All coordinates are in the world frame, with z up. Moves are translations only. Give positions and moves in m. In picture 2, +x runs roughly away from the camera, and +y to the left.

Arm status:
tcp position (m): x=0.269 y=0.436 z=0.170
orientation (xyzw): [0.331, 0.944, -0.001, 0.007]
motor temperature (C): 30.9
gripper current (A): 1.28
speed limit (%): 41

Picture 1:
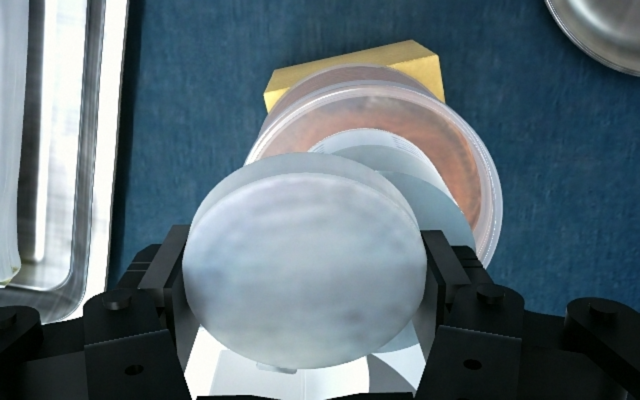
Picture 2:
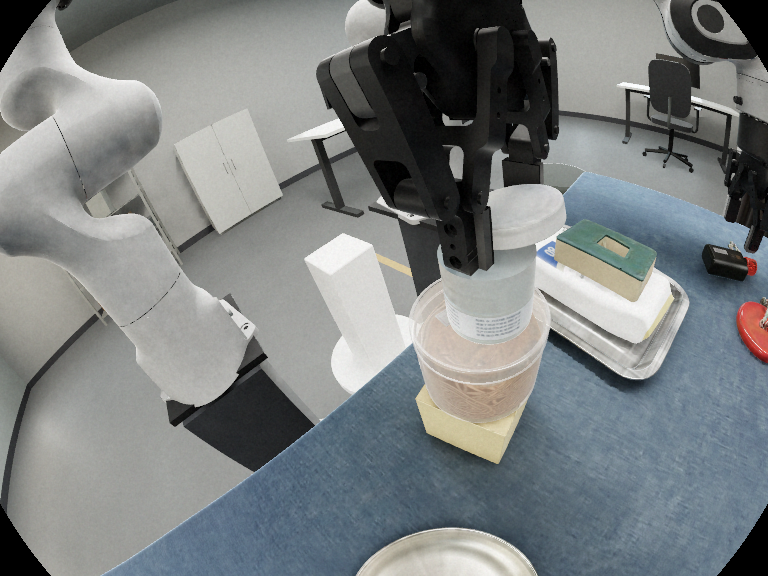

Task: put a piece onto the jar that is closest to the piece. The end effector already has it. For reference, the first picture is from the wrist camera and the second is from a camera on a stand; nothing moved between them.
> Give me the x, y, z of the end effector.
x=0.269 y=0.436 z=0.170
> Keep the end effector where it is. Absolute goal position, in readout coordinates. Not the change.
x=0.269 y=0.436 z=0.170
